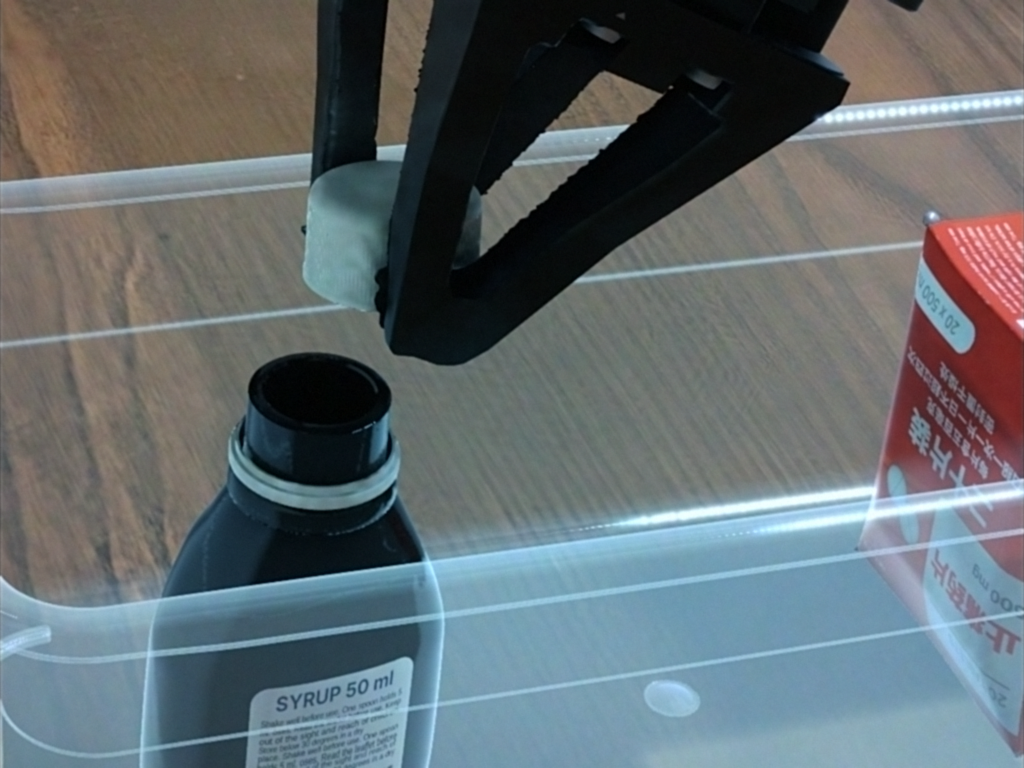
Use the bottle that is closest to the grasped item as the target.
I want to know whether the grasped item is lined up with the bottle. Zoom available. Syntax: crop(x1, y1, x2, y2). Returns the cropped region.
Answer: crop(220, 80, 620, 480)
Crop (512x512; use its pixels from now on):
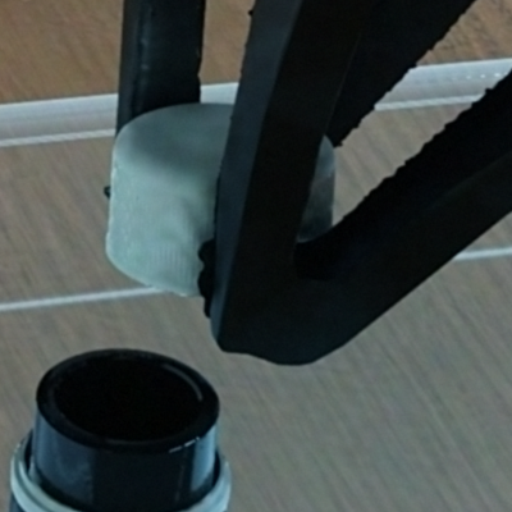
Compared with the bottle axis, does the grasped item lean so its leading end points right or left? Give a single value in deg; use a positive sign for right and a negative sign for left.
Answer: 3
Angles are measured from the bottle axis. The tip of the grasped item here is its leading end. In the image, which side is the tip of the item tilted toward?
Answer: Right
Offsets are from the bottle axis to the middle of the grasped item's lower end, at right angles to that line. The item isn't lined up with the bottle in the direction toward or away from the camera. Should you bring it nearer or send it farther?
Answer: Nearer
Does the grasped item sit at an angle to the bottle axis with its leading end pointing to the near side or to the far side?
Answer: near side
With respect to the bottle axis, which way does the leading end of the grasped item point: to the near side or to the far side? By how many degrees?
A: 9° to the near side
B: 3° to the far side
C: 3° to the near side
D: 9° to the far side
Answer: A
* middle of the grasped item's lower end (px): x=219, y=253
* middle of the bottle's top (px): x=128, y=397
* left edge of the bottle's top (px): x=35, y=387
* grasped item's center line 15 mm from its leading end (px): x=225, y=147
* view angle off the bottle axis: 55°
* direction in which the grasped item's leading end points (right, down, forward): [-0.07, 0.90, 0.44]
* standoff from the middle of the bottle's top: 18.7 mm
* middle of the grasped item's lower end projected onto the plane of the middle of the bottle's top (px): x=206, y=370
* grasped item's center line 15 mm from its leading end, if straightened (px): x=230, y=156
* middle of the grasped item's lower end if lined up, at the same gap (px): x=140, y=279
